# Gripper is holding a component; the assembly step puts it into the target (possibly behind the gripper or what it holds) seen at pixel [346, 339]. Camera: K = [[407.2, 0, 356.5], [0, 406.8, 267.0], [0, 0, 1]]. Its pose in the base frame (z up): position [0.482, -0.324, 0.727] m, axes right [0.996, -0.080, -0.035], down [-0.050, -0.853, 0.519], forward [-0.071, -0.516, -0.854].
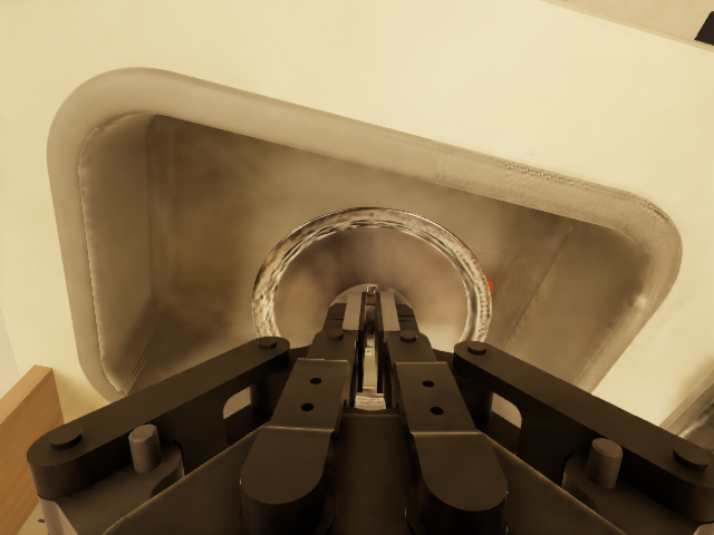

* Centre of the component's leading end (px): (370, 315)
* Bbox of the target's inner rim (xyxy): [61, 82, 689, 482]
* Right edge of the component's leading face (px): (472, 321)
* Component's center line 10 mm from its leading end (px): (370, 330)
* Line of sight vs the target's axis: 41°
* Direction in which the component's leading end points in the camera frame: [0.04, -0.48, 0.88]
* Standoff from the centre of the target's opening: 4.9 mm
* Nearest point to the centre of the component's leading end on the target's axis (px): (345, 346)
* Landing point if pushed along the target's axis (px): (370, 308)

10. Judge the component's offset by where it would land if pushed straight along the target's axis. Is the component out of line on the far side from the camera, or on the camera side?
On the camera side, 18.0 mm.

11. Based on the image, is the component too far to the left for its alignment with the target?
No

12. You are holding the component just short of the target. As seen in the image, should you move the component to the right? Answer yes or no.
No

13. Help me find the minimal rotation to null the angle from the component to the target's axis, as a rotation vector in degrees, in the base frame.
[3, 0, 0]

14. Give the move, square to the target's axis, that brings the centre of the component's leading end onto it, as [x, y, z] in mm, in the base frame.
[-11.9, -16.7, 0.0]

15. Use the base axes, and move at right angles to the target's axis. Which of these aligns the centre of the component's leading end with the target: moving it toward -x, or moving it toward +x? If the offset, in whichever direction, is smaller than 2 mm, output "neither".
-x

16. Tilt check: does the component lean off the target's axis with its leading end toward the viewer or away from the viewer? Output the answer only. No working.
Away
